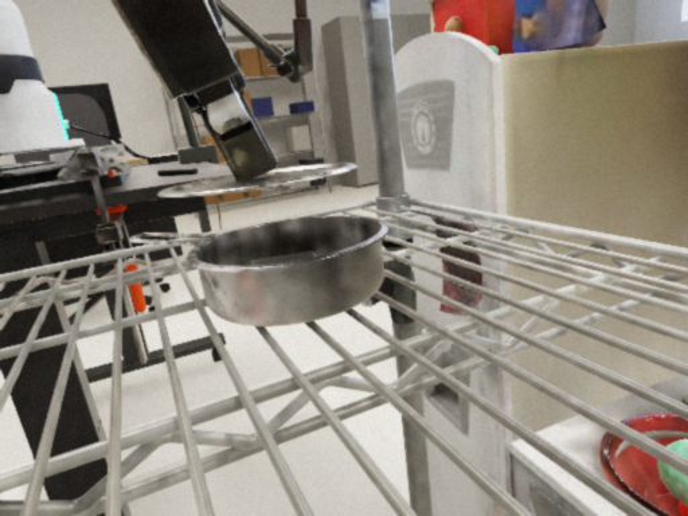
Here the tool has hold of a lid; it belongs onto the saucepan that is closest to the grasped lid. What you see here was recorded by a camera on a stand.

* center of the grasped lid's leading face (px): [260, 181]
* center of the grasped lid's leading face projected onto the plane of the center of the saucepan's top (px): [269, 232]
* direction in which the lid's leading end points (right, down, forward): [0.13, 0.96, 0.26]
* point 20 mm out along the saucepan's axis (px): [282, 196]
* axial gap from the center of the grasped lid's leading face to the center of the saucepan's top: 27.0 mm
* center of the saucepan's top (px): [289, 236]
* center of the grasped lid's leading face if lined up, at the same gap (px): [280, 182]
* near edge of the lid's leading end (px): [260, 191]
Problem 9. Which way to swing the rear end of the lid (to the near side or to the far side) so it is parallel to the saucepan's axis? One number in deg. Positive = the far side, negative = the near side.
-1
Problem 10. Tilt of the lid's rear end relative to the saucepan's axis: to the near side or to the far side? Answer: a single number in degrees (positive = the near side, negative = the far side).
-1
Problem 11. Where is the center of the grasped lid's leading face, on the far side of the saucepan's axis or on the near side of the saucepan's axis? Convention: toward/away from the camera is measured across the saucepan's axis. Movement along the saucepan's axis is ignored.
far side
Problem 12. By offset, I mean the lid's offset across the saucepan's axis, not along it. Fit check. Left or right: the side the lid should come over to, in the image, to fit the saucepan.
Right
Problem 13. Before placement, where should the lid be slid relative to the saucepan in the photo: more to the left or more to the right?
It should be slid more to the right.
